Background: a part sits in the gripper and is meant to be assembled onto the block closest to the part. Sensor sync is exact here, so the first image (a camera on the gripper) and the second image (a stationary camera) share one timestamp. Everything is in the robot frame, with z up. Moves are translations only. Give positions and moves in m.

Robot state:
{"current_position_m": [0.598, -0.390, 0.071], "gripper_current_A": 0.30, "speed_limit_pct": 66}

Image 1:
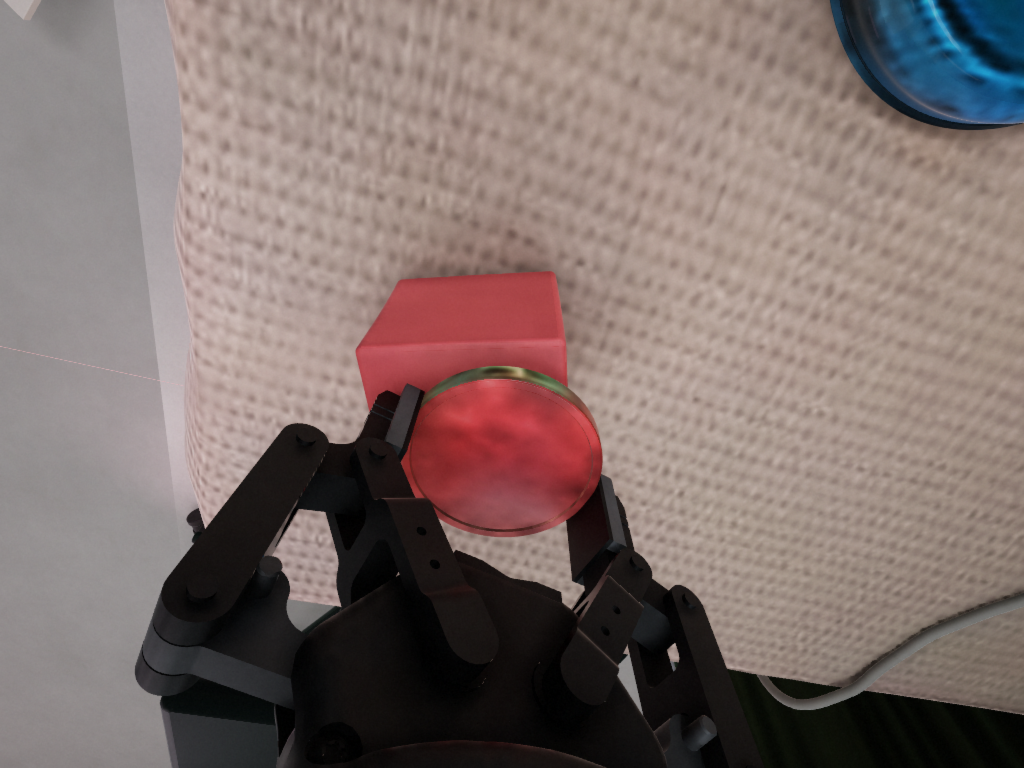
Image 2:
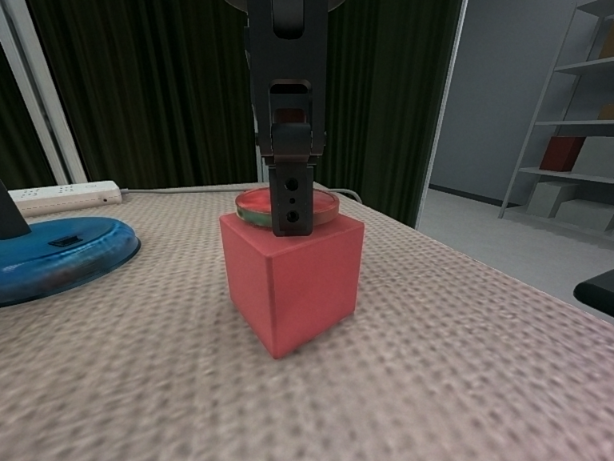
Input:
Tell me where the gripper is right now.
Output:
[0.598, -0.390, 0.071]
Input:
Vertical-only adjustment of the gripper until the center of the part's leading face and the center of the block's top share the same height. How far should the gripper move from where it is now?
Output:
[0.000, 0.000, -0.002]
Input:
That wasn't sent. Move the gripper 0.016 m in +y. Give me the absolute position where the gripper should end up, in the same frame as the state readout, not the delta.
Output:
[0.598, -0.374, 0.071]
